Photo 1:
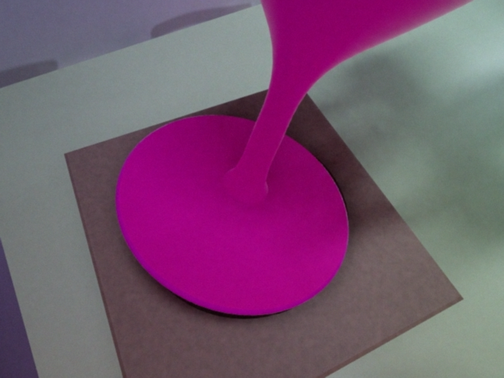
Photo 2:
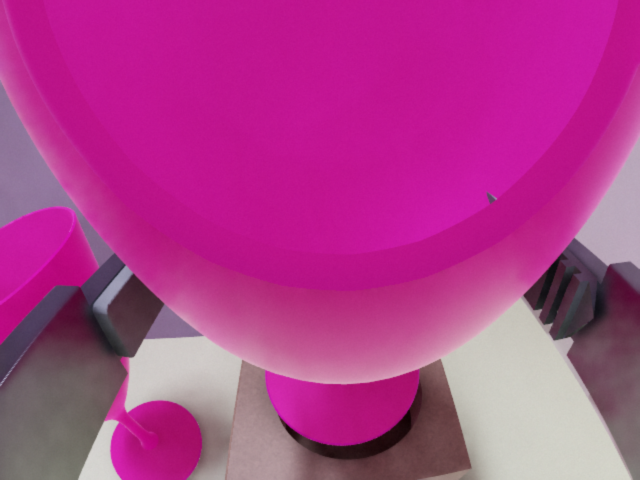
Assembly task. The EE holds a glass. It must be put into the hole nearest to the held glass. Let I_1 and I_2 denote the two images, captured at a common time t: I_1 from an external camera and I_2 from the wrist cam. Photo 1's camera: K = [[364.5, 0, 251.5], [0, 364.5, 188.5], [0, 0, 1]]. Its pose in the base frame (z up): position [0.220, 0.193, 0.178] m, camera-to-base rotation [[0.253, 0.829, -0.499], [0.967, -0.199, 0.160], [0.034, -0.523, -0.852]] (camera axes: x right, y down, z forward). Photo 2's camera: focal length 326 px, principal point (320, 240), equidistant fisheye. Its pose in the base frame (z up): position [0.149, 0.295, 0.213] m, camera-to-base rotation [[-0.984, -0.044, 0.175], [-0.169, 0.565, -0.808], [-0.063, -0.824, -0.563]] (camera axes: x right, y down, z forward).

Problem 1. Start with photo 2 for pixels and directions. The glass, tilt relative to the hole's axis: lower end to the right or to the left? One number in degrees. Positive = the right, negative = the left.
-1
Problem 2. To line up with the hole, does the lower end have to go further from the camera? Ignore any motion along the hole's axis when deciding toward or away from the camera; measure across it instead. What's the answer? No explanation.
No
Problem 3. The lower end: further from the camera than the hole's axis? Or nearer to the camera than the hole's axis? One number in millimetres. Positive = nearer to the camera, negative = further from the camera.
-3.3
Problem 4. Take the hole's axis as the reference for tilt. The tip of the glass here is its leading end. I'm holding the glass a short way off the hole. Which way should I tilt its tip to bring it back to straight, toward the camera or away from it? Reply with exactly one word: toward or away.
toward
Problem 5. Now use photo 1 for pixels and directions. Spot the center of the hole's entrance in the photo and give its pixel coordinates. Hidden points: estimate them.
(244, 210)
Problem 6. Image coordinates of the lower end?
(239, 199)
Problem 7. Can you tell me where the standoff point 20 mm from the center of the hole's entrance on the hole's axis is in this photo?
(245, 181)
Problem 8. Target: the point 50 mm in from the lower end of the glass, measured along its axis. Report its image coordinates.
(295, 69)
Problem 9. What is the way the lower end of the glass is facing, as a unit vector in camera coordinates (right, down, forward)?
[-0.27, 0.59, 0.76]
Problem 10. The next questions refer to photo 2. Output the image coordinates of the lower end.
(342, 369)
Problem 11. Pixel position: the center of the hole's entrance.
(348, 390)
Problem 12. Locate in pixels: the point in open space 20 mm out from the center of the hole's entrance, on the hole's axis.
(348, 370)
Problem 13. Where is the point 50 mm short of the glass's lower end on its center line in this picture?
(342, 327)
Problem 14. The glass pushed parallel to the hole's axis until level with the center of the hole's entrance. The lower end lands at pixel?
(342, 385)
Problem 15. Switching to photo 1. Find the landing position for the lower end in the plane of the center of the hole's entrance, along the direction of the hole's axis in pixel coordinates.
(239, 220)
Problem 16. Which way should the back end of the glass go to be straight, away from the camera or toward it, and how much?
Toward the camera, 7 degrees.
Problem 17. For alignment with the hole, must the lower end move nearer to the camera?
No
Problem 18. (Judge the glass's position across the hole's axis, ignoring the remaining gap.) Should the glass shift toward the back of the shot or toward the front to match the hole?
Toward the back
